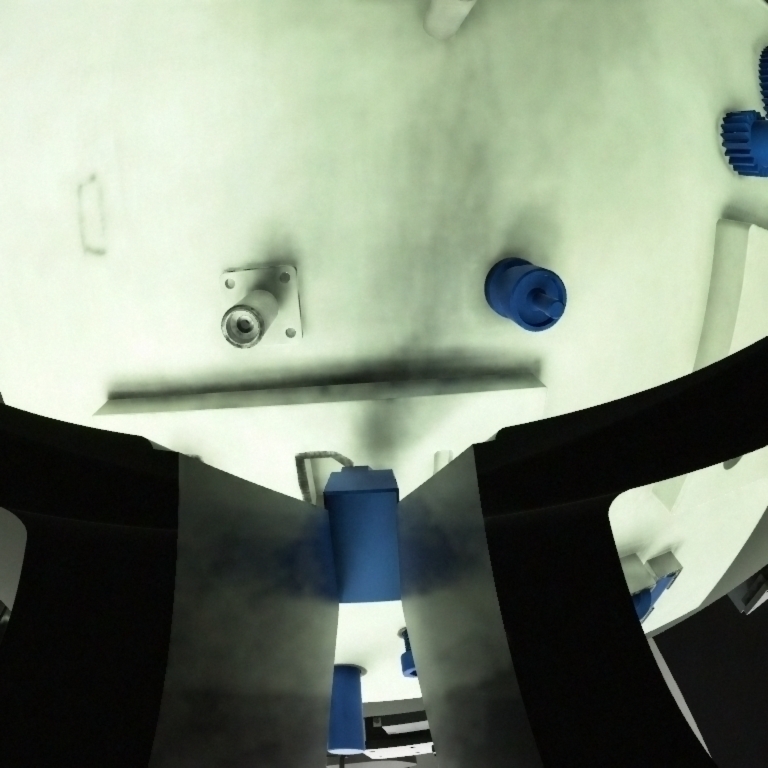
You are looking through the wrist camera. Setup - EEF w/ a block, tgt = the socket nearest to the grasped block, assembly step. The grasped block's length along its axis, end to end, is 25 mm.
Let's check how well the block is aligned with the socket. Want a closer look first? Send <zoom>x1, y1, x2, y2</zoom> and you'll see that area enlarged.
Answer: <zoom>170, 340, 510, 680</zoom>
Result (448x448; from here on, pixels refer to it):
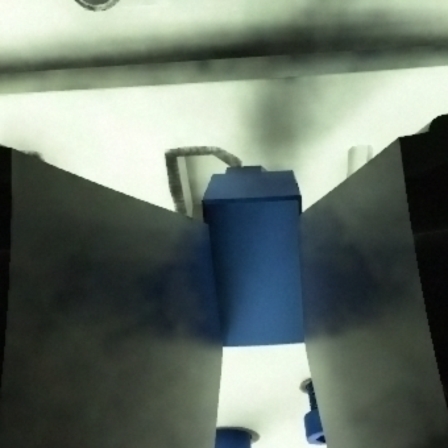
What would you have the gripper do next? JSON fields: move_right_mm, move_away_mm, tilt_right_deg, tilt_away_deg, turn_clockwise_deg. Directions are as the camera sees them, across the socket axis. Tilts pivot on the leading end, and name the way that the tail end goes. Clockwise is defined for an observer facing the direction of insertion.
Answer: {"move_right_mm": -8.5, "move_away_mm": 4.1, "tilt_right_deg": 3, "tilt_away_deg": 25, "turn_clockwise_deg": 0}
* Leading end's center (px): (257, 217)
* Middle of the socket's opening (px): (209, 195)
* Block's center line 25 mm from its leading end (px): (256, 278)
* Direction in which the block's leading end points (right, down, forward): [-0.05, 0.01, 1.00]
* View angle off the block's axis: 17.7°
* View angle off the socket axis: 40.4°
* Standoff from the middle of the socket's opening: 11 mm
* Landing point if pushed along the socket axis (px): (254, 179)
